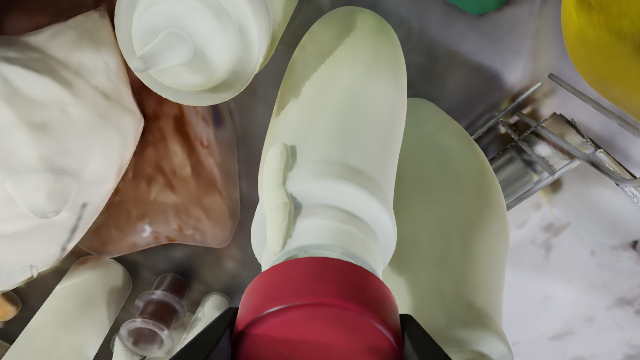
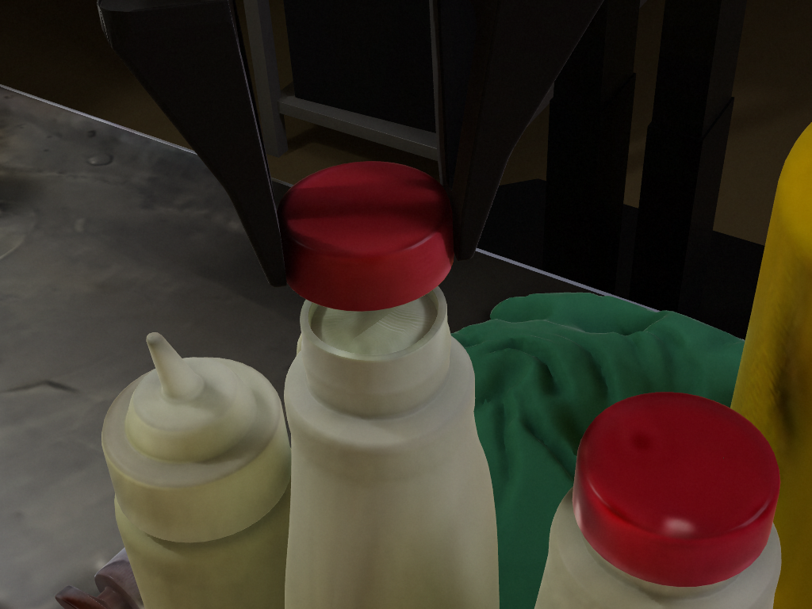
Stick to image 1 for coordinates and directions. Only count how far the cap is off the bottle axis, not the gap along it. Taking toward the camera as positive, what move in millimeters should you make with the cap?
-3.5 mm
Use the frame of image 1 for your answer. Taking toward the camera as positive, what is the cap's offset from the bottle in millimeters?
3.5 mm
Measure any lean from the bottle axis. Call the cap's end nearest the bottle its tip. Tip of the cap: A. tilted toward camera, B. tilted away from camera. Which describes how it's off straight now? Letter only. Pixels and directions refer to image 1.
B
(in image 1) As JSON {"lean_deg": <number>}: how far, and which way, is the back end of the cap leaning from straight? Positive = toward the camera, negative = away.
{"lean_deg": 2}
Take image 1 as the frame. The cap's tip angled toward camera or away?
away
